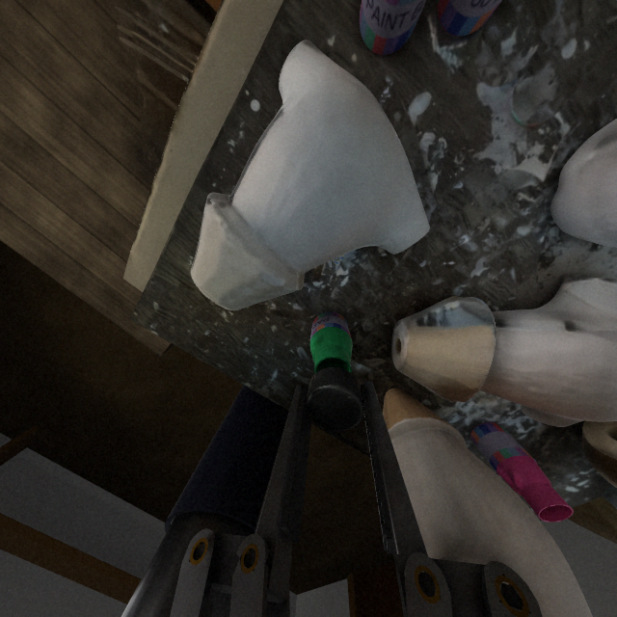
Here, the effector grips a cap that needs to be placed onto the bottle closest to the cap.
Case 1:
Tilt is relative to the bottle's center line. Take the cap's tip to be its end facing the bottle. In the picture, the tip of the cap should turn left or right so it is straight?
left
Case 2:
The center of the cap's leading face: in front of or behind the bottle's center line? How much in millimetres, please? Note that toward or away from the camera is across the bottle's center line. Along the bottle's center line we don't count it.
2.2 mm behind
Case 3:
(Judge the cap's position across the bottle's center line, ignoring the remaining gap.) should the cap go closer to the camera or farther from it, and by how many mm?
closer to the camera, 2.2 mm
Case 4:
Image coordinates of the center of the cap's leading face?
(335, 389)
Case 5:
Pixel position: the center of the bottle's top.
(332, 372)
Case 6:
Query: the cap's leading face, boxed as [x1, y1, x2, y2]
[309, 366, 361, 409]
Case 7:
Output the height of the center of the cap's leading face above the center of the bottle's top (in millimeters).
14.8
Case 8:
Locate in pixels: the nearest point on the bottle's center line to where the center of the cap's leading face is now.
(334, 386)
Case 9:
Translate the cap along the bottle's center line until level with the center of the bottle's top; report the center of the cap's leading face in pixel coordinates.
(333, 374)
